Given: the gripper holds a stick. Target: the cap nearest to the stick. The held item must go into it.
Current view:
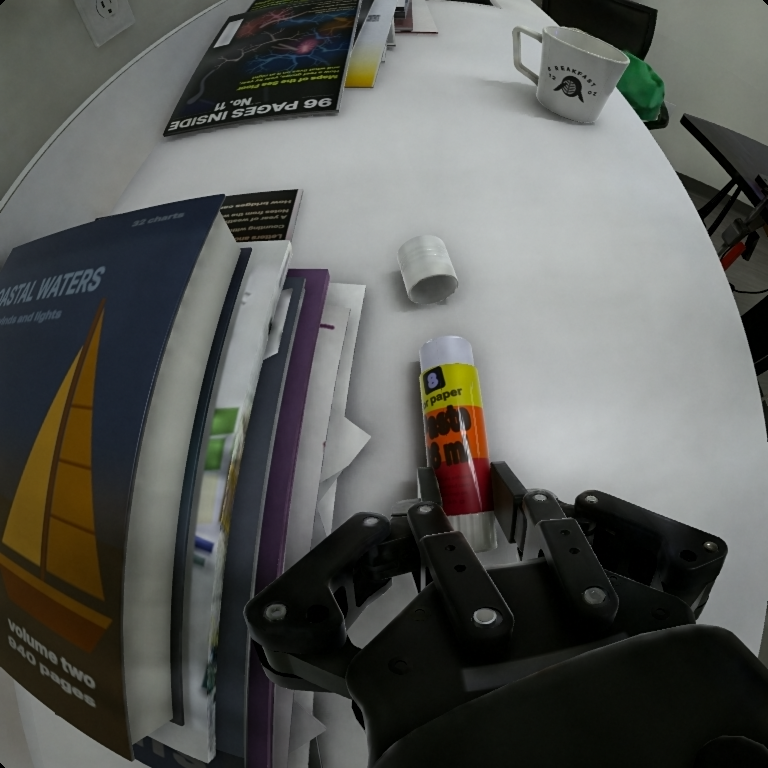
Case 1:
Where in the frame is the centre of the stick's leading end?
(444, 345)
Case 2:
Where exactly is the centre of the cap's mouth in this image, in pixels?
(433, 290)
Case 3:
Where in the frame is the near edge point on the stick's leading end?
(441, 335)
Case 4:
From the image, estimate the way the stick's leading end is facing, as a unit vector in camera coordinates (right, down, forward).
[-0.06, -0.94, 0.33]
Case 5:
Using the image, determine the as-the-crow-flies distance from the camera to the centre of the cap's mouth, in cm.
20.8 cm
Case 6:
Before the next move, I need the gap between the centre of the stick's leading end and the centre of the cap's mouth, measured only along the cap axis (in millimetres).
34.0 mm
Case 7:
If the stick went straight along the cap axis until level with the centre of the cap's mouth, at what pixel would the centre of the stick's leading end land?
(428, 291)
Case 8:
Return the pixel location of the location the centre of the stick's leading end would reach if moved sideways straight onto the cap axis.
(450, 343)
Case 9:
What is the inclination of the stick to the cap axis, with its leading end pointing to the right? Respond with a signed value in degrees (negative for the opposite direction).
7.9
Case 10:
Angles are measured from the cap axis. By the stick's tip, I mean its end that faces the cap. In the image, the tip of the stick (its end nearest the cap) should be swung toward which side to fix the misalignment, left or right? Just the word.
left
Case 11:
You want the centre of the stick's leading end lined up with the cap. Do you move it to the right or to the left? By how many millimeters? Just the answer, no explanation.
right, 3.1 mm
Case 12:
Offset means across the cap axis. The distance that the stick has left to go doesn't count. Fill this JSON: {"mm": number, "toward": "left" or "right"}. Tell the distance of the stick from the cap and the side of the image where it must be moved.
{"mm": 3.1, "toward": "right"}
